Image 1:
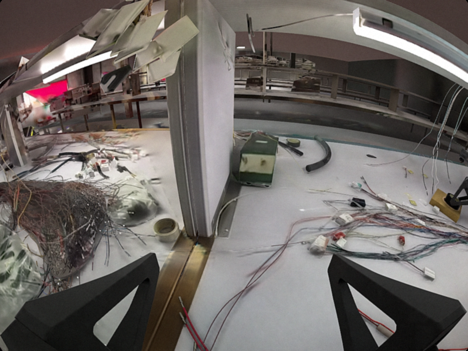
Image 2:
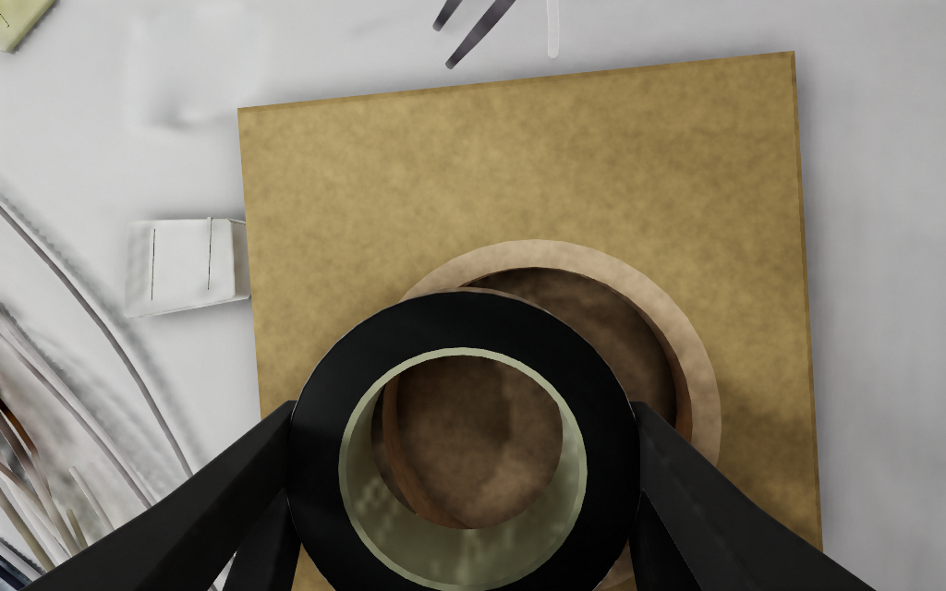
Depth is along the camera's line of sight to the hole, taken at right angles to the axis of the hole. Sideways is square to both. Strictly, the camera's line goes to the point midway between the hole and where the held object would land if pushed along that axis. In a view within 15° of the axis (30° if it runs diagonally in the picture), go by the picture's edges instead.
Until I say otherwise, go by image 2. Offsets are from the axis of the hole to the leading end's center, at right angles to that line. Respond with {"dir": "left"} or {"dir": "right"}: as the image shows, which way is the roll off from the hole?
{"dir": "left"}
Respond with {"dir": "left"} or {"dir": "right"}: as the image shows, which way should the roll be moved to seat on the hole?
{"dir": "right"}
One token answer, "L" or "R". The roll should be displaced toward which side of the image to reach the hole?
R
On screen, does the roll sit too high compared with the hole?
No
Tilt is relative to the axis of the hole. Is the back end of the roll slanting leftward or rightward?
It slants rightward.
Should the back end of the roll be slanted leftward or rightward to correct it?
It should be slanted leftward.
